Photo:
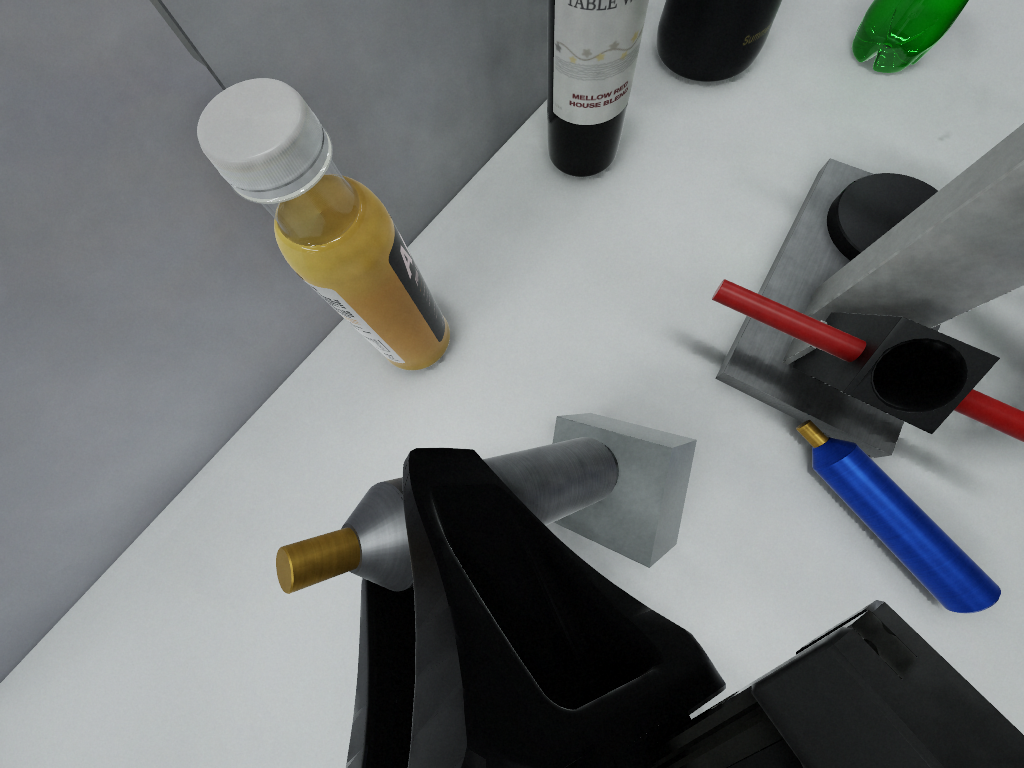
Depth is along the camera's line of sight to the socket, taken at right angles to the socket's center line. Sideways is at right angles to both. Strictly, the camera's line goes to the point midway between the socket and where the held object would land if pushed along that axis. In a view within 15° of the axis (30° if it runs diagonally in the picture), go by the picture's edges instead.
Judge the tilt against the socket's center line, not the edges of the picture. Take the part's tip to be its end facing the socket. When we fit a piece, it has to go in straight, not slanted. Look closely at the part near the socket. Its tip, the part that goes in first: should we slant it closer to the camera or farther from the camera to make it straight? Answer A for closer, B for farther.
B

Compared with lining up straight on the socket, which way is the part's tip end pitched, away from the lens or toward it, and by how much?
Toward the lens, 3°

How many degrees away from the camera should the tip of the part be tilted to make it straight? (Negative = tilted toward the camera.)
3°

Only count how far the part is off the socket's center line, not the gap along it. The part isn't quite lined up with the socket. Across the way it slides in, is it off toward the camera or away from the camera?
toward

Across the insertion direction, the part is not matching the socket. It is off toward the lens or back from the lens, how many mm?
Toward the lens, 17.6 mm.
